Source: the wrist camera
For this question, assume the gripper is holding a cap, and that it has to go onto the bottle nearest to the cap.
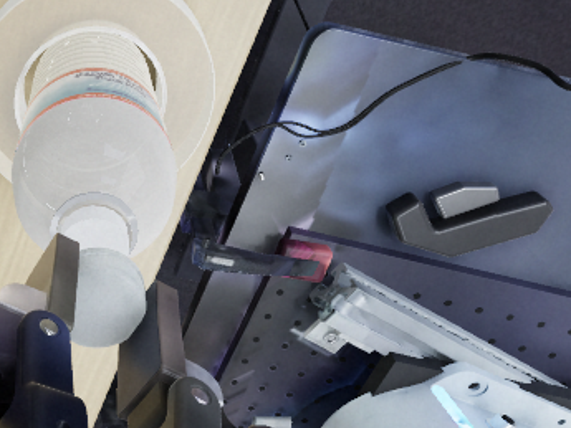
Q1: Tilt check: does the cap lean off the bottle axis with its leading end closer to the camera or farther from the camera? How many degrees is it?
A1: farther, 3 degrees

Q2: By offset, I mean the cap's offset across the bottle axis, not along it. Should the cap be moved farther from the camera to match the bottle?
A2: No

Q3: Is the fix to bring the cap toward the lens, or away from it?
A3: Toward the lens, 2 mm.
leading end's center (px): (96, 289)
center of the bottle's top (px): (94, 249)
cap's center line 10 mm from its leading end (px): (97, 307)
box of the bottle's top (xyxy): [59, 218, 129, 278]
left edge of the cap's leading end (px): (48, 290)
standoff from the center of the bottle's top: 20 mm
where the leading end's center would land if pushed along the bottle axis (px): (95, 255)
